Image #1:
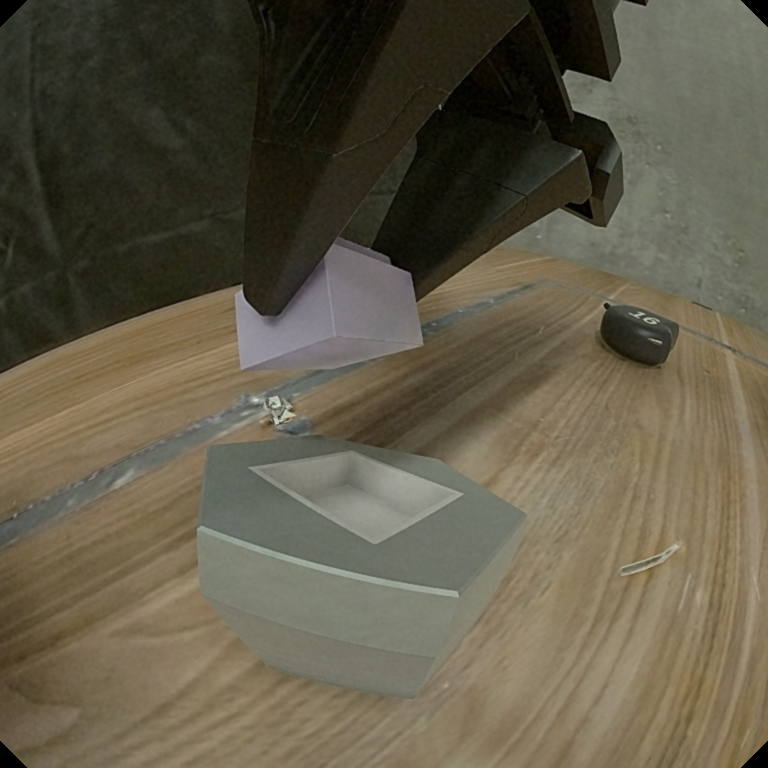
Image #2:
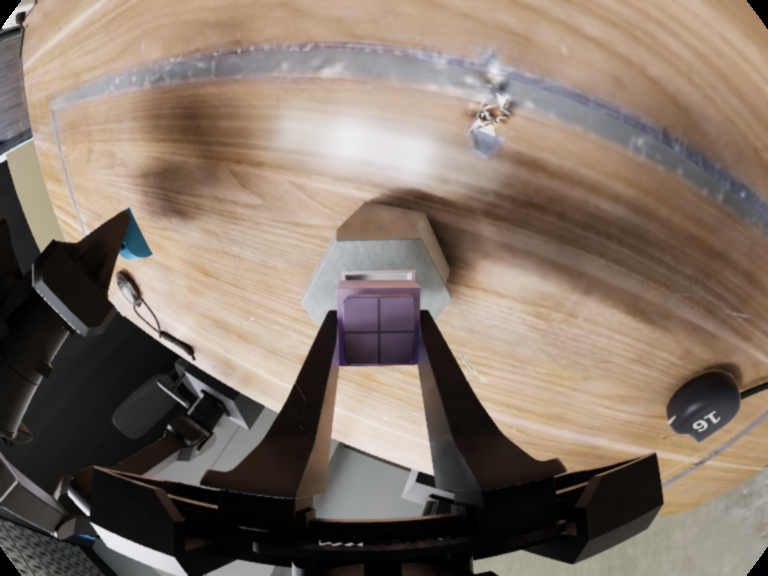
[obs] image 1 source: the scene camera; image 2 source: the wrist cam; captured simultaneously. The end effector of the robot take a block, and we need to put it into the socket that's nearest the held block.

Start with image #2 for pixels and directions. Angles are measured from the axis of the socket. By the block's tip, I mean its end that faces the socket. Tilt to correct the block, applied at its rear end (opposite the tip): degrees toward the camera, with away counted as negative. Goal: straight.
-21°
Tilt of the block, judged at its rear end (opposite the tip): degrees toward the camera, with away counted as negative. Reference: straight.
21°
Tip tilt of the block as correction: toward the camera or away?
As correction, the tip should be tilted 21° toward the camera.
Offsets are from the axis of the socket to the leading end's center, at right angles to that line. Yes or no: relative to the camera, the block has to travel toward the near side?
No
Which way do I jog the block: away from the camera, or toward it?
away
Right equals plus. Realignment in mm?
1.6 mm
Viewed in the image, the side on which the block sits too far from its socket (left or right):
Left
